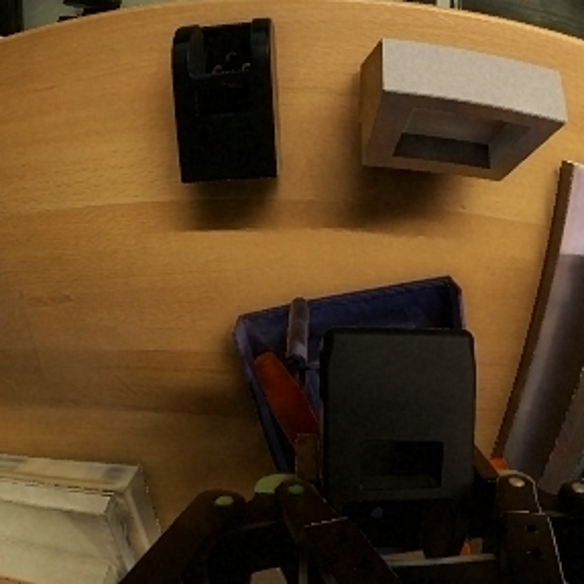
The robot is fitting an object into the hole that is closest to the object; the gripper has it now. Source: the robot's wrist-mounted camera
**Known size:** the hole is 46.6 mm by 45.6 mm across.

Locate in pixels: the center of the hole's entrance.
(457, 141)
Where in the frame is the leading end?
(389, 333)
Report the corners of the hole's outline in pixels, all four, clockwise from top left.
(413, 107), (532, 127), (490, 169), (391, 156)
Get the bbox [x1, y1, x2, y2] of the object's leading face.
[320, 325, 474, 339]
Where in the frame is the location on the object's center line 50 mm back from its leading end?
(387, 483)
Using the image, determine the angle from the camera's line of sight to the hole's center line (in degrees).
63°
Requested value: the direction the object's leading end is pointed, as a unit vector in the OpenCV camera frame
[0.00, -1.00, -0.04]
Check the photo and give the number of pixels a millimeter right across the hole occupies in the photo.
2.4
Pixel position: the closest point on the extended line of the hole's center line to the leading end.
(459, 340)
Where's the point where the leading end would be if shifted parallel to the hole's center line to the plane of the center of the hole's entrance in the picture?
(390, 110)
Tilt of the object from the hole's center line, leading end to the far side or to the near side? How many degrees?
Far side, 1°
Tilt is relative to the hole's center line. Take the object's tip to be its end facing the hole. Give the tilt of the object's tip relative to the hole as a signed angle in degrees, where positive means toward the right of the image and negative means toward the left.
-3°
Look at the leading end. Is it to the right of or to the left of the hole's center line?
Left
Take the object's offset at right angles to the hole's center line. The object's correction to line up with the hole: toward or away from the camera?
Away
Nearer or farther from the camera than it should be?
nearer
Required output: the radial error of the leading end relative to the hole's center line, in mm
35.6 mm
